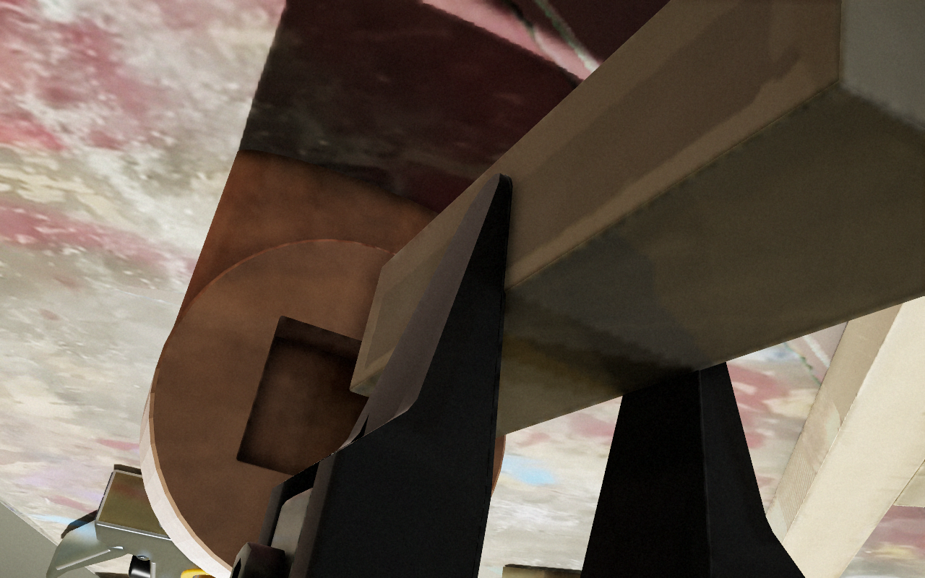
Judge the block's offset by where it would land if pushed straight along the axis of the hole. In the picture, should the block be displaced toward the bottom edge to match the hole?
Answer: Yes
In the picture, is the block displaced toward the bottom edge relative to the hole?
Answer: No
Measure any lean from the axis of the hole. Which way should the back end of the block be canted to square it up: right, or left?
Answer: It should be canted left.
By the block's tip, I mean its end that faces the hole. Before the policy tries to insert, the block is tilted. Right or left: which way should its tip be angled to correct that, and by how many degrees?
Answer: Right, 3 degrees
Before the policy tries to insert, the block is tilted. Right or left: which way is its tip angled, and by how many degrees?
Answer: Left, 3 degrees
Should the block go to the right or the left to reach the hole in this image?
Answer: The left
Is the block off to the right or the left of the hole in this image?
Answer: The right
